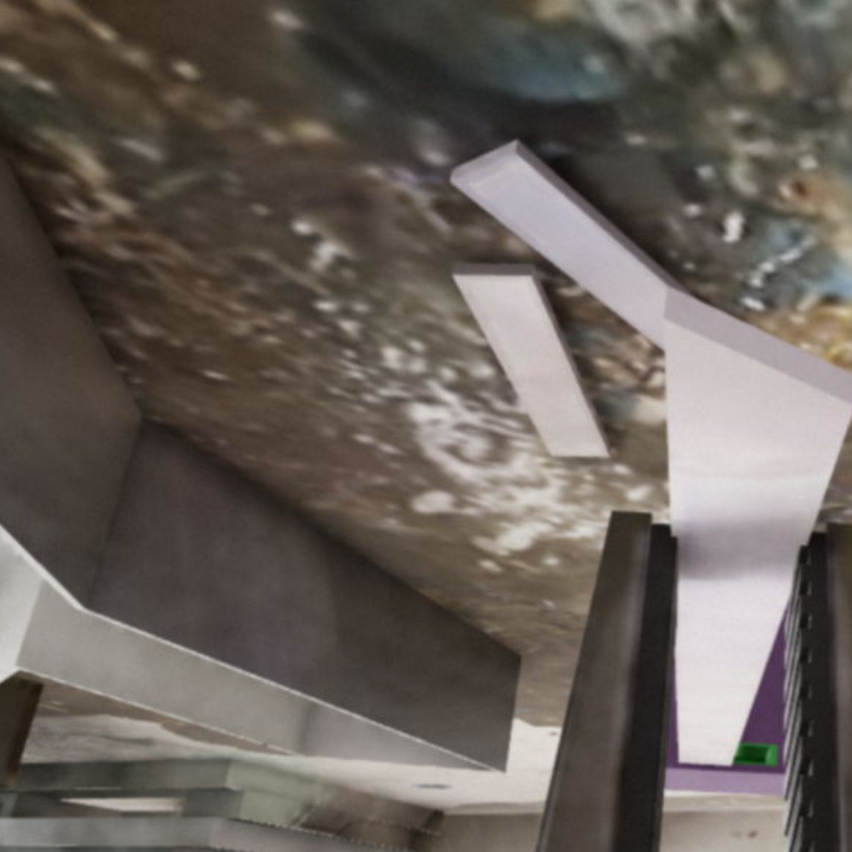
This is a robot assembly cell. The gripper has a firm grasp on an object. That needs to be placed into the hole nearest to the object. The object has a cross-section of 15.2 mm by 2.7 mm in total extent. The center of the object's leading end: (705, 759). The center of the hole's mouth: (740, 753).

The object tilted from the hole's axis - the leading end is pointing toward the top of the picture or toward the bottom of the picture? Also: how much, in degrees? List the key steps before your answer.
Leading end at (705, 759)
50 mm back along its center line: (709, 733)
If it were straight, that would be at (709, 723)
The difference has a component of 9.8 px toward the bottom of the picture
At about 4.03 px/mm, that's 9.8 / 4.03 = 2.4 mm
Its rear end leans asin(2.4 / 50) = 3° that way, so its leading end points toward the top of the picture
Answer: 3° up

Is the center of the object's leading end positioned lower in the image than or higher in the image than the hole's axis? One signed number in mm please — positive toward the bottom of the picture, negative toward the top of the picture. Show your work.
Leading end at (705, 759), hole at (740, 753)
Gap along the axis ≈ 5.2 mm
Pushed straight in, it lands at (705, 762)
Its miss has a component of 9.6 px toward the bottom of the picture
Scale that way ≈ 3.4 px/mm
Offset = 9.6 / 3.4 = 2.8 mm
Answer: 2.8

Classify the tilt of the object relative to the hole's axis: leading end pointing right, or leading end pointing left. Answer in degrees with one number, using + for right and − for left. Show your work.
Leading end at (705, 759)
50 mm back along its center line: (709, 733)
If it were straight, that would be at (709, 723)
The difference has a component of 0.3 px left
At about 4.05 px/mm, that's 0.3 / 4.05 = 0.1 mm
Its rear end leans asin(0.1 / 50) = 0° that way
Answer: 0
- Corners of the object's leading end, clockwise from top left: (679, 753), (731, 756), (731, 765), (678, 762)
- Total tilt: 3°
